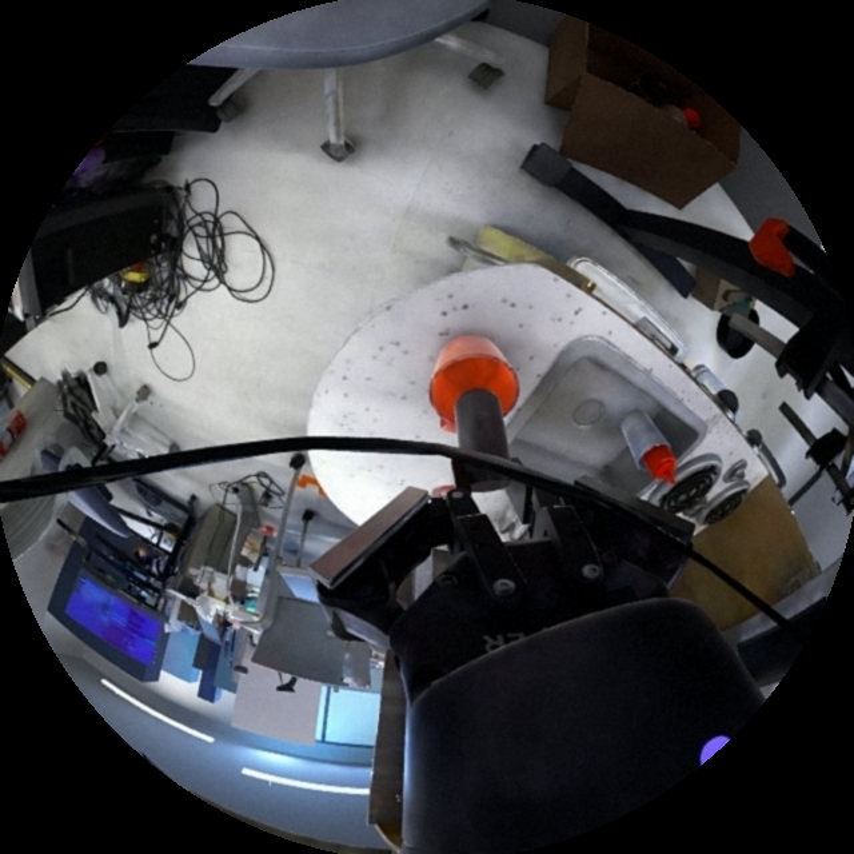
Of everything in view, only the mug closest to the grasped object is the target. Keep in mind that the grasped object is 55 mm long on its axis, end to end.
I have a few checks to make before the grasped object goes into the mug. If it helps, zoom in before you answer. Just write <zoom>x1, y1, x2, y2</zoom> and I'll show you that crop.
<zoom>350, 310, 560, 520</zoom>
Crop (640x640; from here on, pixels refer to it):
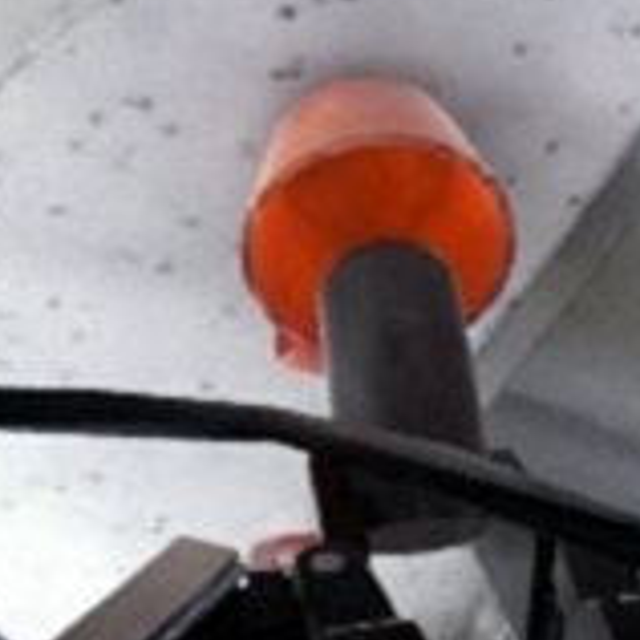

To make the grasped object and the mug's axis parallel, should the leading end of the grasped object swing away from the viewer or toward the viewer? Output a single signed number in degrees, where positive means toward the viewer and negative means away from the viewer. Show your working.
Leading end at (385, 272)
50 mm back along its center line: (417, 512)
If it were straight, that would be at (409, 462)
The difference has a component of 65.8 px away from the viewer
At about 3.69 px/mm, that's 65.8 / 3.69 = 17.8 mm
Its tail end leans asin(17.8 / 50) = 21° that way, so its leading end points toward the viewer
Answer: -21
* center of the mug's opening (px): (380, 257)
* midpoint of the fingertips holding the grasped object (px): (408, 490)
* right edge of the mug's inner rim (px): (507, 240)
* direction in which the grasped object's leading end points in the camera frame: [-0.05, -0.89, 0.46]
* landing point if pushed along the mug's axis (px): (383, 258)
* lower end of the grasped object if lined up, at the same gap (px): (382, 271)
